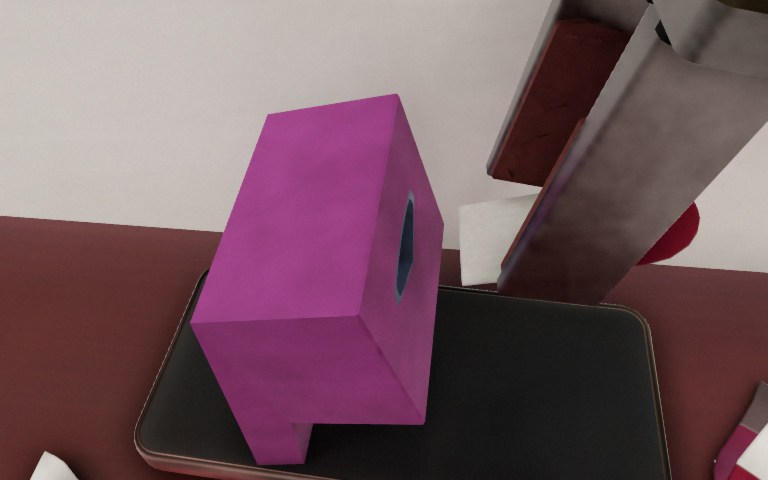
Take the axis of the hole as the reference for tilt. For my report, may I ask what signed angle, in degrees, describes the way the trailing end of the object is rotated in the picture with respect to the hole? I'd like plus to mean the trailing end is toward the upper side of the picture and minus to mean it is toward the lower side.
+3°
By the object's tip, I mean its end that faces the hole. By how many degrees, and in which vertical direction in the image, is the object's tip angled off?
3° down
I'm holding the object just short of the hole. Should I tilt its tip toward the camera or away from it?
Away from the camera.
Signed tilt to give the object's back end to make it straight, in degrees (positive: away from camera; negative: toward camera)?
-5°
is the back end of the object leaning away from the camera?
yes
